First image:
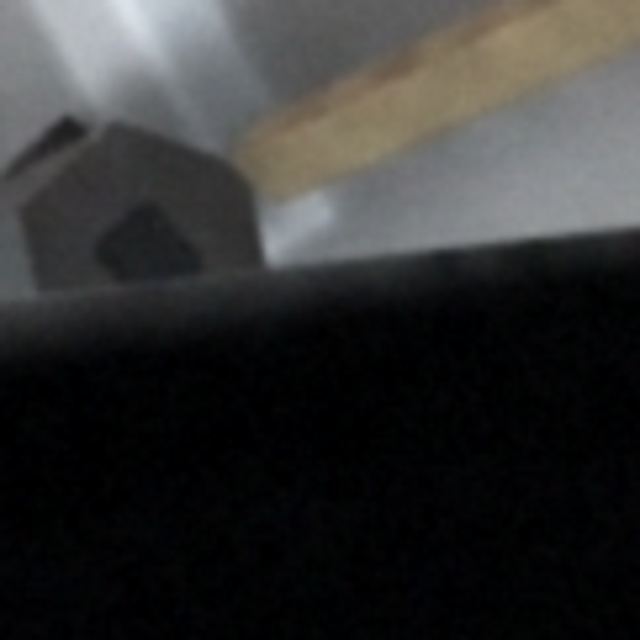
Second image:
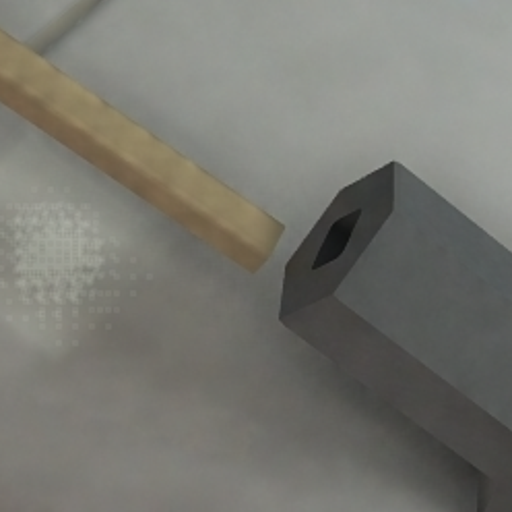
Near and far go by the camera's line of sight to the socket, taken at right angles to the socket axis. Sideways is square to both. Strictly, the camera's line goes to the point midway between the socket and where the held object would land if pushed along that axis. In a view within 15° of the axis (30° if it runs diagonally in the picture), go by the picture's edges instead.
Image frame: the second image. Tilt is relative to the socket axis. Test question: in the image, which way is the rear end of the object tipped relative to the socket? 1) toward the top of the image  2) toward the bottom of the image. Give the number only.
2
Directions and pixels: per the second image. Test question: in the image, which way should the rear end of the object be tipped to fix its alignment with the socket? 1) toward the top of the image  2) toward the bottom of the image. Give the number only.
1
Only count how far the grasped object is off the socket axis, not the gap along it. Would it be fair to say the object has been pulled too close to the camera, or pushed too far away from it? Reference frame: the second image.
pushed
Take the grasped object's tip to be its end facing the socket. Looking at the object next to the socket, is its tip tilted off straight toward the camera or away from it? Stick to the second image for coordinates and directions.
Its tip is tilted off toward the camera.
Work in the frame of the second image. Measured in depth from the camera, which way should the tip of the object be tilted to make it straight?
Away from the camera
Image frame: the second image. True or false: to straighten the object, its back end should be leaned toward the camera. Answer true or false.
true
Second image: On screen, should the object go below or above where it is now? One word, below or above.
above
